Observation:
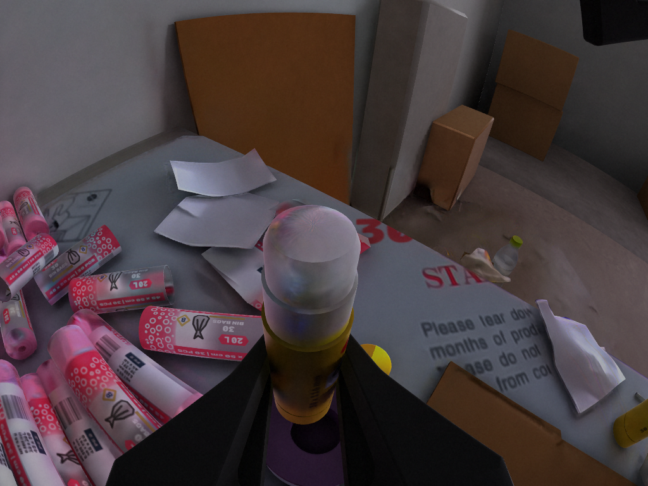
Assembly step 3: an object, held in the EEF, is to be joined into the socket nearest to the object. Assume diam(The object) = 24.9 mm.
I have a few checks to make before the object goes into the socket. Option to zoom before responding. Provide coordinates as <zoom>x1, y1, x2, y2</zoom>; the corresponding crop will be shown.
<zoom>210, 266, 430, 486</zoom>
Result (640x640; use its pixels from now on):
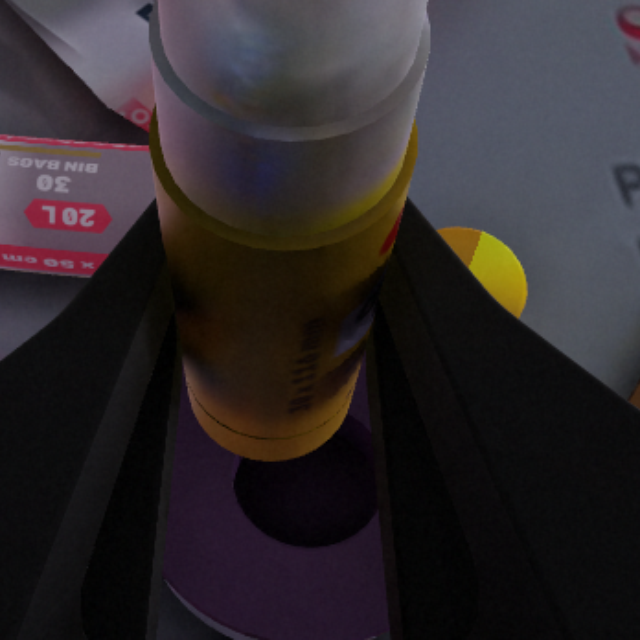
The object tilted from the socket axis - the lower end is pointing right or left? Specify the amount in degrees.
0.7 degrees right
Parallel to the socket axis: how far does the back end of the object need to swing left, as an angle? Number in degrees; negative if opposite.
-0.7
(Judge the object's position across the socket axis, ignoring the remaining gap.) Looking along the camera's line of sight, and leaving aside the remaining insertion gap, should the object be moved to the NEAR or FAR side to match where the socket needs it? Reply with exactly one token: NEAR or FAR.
NEAR
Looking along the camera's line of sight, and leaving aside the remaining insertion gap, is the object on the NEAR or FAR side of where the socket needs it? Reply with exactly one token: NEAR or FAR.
FAR
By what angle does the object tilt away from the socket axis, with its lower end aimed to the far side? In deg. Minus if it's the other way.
-0.8
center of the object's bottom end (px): (270, 385)
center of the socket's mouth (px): (310, 474)
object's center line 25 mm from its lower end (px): (273, 320)
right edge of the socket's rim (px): (387, 485)
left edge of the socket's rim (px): (232, 461)
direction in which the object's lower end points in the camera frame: [-0.07, 0.74, 0.67]
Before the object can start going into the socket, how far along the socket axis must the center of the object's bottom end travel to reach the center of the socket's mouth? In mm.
Hard to tell when looking along the axis: roughly 11 to 29 mm. A look from the side would help.
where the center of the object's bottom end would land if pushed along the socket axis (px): (266, 430)
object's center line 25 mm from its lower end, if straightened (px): (275, 323)
